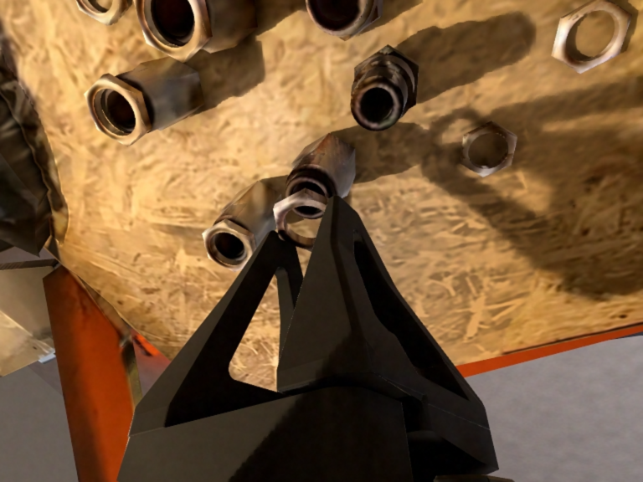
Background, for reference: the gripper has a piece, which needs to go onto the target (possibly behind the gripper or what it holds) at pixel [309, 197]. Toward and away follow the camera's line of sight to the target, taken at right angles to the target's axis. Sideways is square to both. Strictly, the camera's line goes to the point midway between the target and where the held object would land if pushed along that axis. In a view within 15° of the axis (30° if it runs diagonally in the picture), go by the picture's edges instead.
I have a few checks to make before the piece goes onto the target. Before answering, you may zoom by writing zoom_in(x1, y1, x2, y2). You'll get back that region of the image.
zoom_in(220, 140, 360, 280)
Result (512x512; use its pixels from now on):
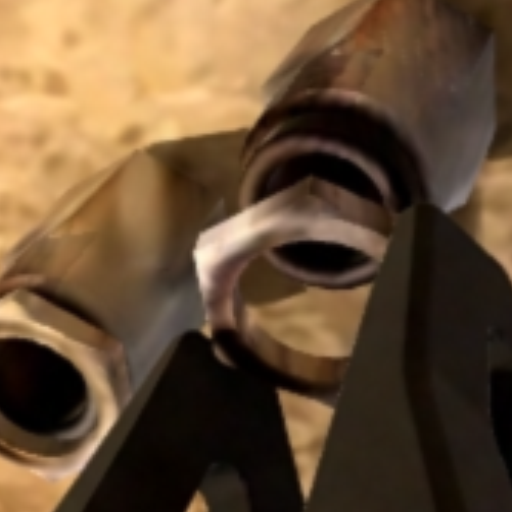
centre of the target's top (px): (325, 211)
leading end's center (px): (327, 289)
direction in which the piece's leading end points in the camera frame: [0.11, -0.67, 0.74]
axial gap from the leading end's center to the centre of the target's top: 17 mm
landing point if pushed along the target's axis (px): (364, 221)
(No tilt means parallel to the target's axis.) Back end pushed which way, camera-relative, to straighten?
Toward the camera.
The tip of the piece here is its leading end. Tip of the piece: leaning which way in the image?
Left
